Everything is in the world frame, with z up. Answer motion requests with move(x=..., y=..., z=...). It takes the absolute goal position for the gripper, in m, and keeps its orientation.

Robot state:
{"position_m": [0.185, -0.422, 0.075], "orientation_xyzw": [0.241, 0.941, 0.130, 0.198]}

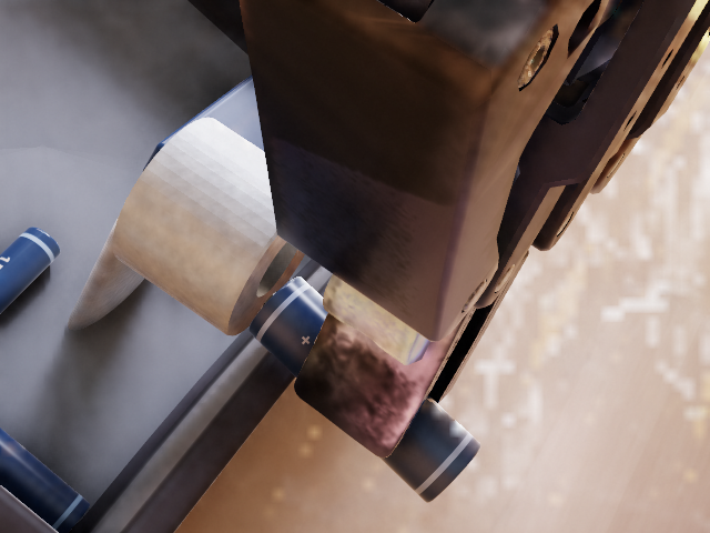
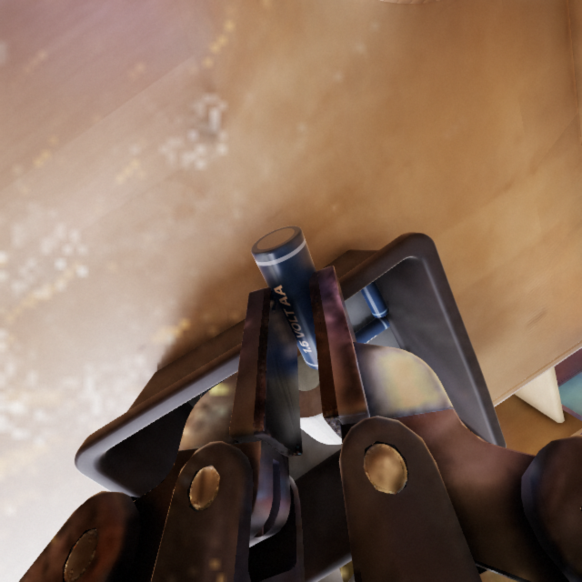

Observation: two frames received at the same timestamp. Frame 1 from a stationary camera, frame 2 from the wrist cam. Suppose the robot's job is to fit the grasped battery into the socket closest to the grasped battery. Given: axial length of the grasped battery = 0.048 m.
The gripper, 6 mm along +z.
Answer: move(x=0.185, y=-0.422, z=0.081)
